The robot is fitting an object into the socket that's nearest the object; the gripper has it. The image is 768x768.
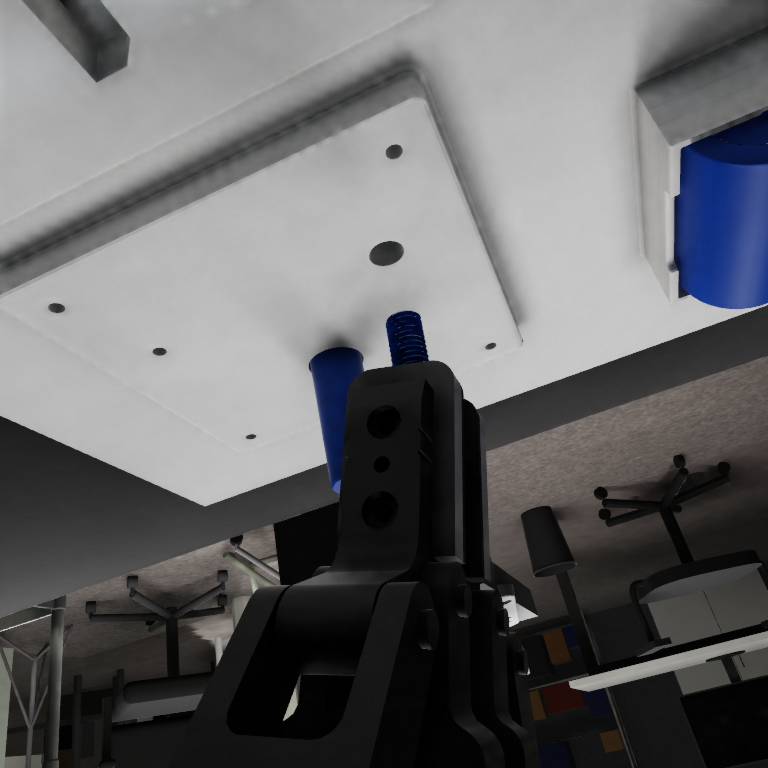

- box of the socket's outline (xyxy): [369, 241, 403, 265]

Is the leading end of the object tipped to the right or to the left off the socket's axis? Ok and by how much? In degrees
right, 4°

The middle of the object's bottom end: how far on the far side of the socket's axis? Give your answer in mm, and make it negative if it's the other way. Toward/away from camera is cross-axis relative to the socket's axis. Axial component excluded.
-8.0

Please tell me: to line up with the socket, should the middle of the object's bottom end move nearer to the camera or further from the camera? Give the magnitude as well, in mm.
further, 8.0 mm
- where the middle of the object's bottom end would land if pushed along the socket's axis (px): x=380, y=233
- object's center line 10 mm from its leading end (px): x=409, y=357
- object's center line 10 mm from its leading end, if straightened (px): x=412, y=356
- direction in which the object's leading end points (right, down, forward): [-0.13, -0.87, 0.48]
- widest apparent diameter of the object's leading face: 36 px
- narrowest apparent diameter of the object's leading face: 20 px
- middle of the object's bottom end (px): x=402, y=319
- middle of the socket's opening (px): x=386, y=254
